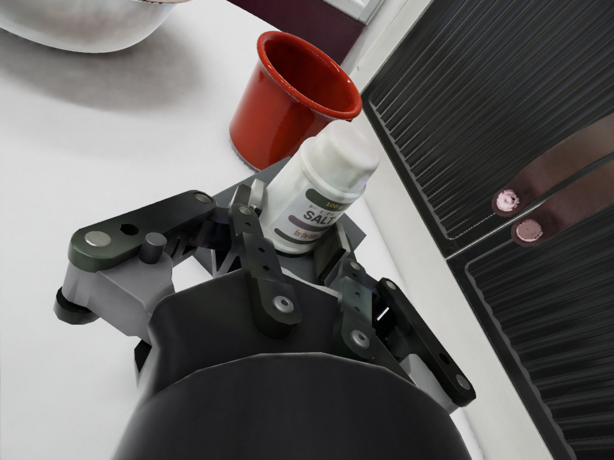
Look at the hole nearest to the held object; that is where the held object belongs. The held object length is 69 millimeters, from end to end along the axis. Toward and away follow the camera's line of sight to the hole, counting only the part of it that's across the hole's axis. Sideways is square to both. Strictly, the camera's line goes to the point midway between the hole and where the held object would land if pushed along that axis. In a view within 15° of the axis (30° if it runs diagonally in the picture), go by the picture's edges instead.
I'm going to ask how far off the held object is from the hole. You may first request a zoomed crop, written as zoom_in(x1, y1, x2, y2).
zoom_in(220, 70, 440, 290)
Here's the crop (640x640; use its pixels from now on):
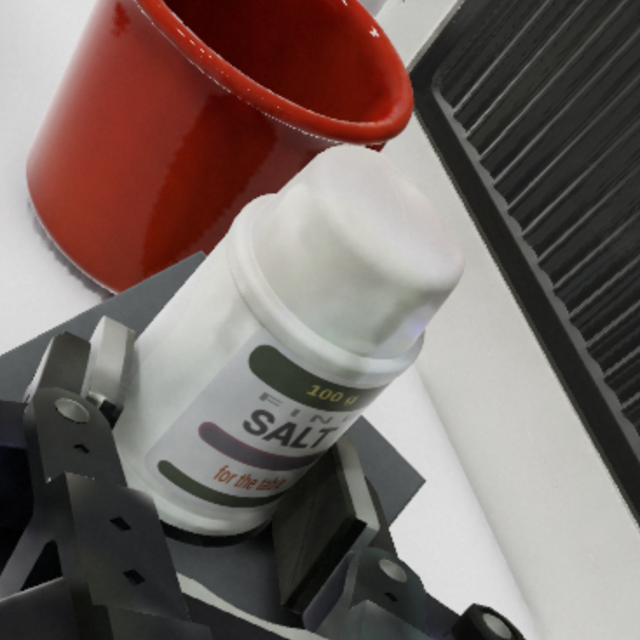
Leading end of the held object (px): (190, 440)
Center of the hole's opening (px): (186, 449)
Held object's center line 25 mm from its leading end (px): (253, 368)
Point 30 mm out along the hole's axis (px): (262, 360)
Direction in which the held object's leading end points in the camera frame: [-0.51, 0.52, 0.68]
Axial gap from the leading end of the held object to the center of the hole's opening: 2.4 mm
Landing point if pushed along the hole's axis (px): (184, 447)
